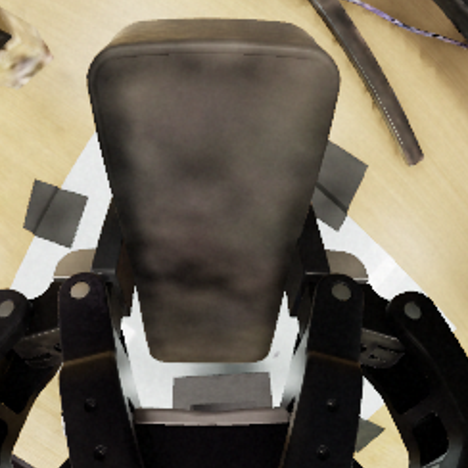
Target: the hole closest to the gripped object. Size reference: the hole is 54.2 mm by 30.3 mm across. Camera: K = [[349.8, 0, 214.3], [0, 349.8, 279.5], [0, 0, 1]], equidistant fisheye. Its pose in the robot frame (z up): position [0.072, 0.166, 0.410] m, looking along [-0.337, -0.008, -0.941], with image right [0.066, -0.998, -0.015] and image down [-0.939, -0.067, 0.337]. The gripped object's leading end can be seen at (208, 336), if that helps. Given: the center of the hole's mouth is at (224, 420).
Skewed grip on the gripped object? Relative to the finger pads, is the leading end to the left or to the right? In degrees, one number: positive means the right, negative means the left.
0
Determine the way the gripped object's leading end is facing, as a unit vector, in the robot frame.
[-0.86, -0.03, -0.51]
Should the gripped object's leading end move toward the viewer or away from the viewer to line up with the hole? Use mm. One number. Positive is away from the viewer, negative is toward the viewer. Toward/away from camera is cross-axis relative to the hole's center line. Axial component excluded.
0.8
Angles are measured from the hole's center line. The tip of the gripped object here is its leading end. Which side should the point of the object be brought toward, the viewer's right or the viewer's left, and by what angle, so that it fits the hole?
The viewer's right, 5°
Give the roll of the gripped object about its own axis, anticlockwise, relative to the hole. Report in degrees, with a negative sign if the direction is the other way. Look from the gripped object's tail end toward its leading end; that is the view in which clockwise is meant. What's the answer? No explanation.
-1
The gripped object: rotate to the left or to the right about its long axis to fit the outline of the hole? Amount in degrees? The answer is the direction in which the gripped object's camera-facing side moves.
1° right
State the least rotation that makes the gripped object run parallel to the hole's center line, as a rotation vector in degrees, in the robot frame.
[-3, 1, 4]
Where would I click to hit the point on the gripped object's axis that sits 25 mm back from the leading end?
(209, 305)
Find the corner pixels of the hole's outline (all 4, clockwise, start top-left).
(190, 404), (256, 400), (259, 436), (190, 439)
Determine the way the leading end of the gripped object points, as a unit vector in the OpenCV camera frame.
[-0.02, 0.64, 0.77]
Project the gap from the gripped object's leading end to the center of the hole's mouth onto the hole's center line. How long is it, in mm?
Unclear at this size: about 118 to 148 mm. A closer look would settle it.
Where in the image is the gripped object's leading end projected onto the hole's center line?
(210, 335)
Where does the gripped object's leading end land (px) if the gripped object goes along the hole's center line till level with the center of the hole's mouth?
(223, 421)
